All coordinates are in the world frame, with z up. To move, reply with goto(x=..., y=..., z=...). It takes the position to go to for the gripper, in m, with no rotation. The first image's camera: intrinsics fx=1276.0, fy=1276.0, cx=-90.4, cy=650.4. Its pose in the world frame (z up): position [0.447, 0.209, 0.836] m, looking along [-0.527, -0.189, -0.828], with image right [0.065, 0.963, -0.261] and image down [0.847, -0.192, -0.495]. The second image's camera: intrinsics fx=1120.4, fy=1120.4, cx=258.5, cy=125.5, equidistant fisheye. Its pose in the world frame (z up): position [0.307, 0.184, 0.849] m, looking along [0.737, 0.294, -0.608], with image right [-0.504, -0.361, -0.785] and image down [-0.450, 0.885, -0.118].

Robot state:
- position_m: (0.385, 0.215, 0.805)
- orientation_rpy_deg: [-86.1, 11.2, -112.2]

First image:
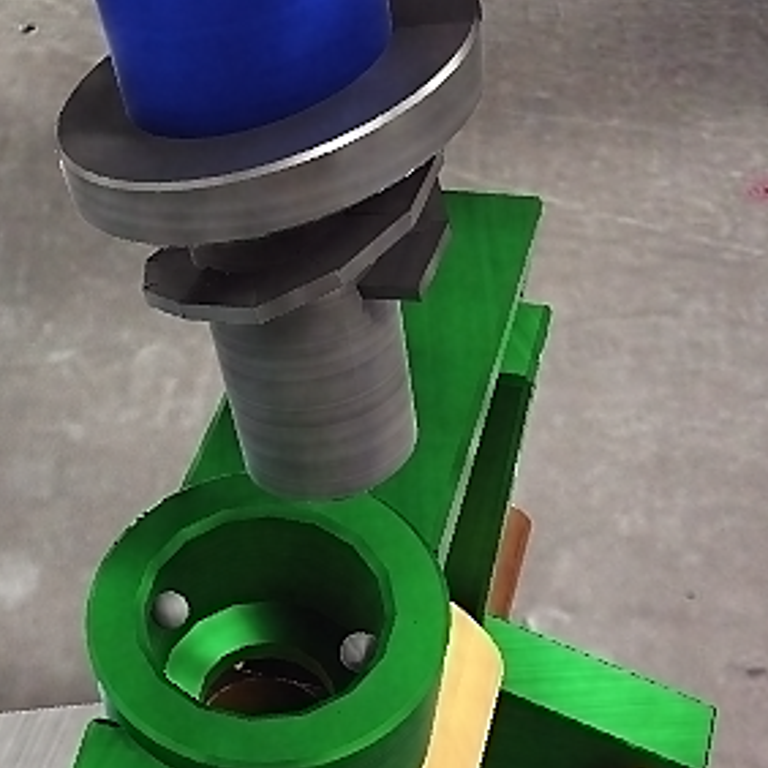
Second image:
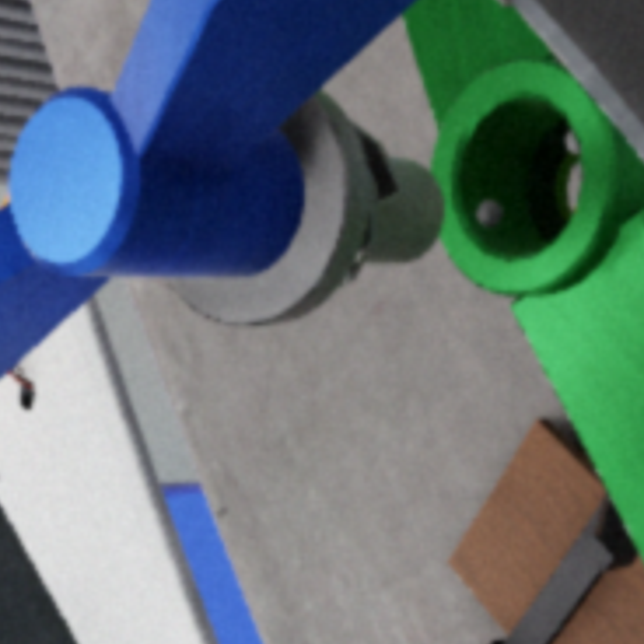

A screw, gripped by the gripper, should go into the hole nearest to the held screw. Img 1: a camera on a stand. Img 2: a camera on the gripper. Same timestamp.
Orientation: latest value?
[-86.1, 11.2, -112.2]
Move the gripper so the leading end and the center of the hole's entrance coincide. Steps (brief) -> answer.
Now at (0.385, 0.215, 0.805)
Move by (0.001, -0.006, -0.017)
x: 0.385 + 0.001 = 0.386
y: 0.215 - 0.006 = 0.209
z: 0.805 - 0.017 = 0.788
Answer: goto(x=0.386, y=0.209, z=0.788)
